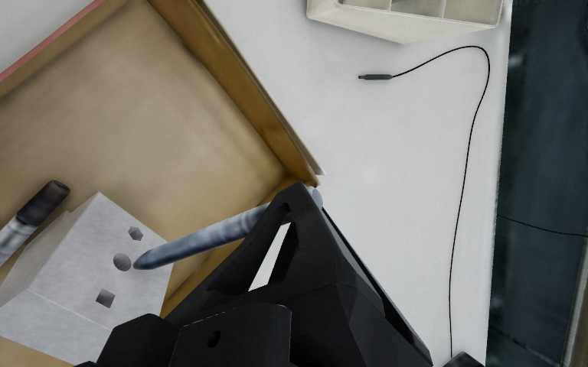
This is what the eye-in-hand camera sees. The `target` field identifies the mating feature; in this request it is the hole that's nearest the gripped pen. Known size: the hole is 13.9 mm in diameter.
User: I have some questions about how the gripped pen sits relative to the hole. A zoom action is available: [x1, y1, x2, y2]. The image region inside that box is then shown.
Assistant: [100, 210, 200, 310]
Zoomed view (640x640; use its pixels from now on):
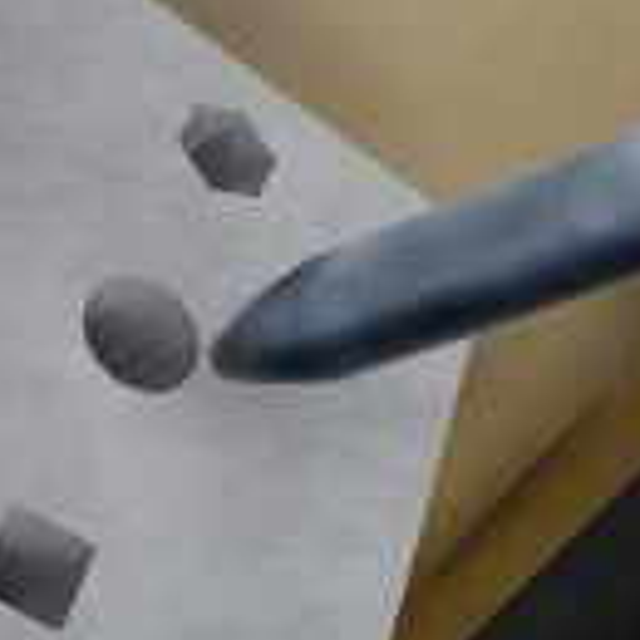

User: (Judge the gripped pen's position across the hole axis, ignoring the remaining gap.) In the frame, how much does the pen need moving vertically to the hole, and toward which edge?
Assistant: 7.4 mm, toward the top edge

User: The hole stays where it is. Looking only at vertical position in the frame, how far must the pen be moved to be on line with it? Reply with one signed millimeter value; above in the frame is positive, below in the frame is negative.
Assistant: +7.4 mm

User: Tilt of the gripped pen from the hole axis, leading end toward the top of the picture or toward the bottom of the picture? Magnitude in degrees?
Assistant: 8° up

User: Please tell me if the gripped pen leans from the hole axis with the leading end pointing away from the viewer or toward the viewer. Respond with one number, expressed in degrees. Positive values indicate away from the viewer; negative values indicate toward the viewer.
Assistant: 18

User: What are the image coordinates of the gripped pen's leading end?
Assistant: (237, 352)

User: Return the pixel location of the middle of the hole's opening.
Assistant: (143, 333)

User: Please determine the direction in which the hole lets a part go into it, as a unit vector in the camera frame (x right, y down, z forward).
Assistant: [-0.82, 0.53, 0.21]

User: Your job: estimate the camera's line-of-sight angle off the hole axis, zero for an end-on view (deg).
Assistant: 46

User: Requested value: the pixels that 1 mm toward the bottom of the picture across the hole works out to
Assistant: 9.2

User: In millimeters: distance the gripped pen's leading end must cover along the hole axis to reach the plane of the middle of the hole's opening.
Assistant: 9.0 mm

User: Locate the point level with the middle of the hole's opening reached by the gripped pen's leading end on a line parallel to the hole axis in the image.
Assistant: (179, 391)

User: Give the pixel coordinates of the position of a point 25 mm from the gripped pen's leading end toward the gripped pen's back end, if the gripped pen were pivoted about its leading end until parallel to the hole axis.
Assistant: (405, 239)

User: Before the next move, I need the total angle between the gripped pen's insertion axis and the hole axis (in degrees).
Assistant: 19
